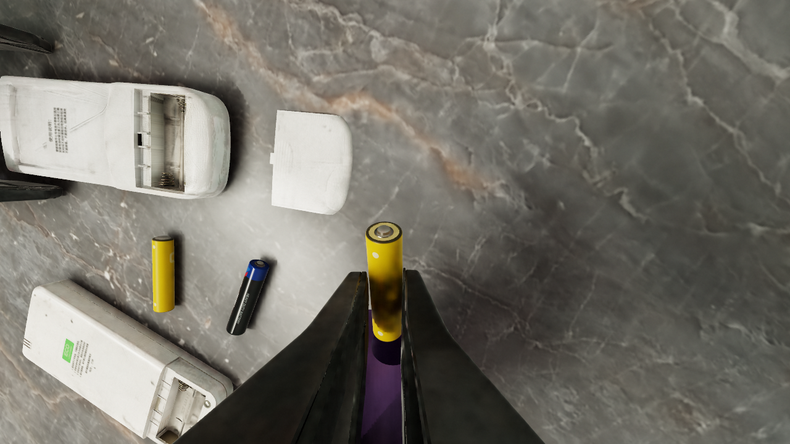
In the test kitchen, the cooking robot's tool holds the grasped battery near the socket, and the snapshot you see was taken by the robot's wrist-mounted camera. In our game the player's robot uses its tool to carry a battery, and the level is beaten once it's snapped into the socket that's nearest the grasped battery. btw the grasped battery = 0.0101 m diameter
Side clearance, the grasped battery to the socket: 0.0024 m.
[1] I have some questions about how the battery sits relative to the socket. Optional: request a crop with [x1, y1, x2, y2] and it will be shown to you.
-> [310, 220, 460, 370]
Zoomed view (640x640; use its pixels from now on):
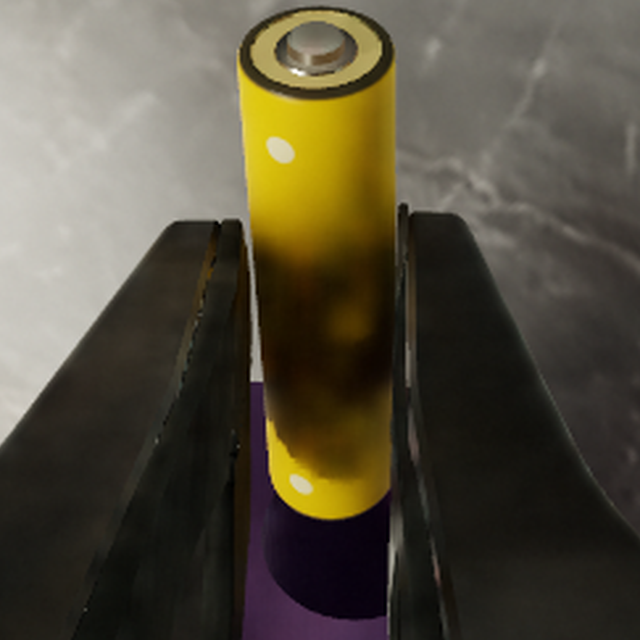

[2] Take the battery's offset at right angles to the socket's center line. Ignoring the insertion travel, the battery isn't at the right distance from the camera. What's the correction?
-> Bring it closer to the camera.

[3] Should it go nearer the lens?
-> Yes

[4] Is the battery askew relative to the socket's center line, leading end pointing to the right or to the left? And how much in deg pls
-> 0 deg

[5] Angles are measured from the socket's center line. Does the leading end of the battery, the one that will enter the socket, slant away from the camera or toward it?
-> toward

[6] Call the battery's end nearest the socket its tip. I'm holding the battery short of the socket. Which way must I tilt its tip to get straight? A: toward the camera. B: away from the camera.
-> B

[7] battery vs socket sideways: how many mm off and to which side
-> 2 mm, left

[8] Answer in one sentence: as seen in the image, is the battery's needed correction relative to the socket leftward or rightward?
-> Its needed correction is rightward.

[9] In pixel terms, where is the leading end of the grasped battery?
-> (333, 474)

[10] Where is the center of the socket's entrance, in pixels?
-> (355, 531)

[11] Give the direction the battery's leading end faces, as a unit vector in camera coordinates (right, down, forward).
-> [0.01, 0.82, 0.57]

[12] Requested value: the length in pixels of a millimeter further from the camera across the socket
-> 11.2

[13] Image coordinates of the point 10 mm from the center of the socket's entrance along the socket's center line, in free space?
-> (353, 453)

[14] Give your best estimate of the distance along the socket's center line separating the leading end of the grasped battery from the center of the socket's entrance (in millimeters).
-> 2 mm

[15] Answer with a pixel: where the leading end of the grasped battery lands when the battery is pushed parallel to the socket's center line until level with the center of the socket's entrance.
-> (334, 493)

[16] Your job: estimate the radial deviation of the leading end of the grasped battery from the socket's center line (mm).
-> 4 mm
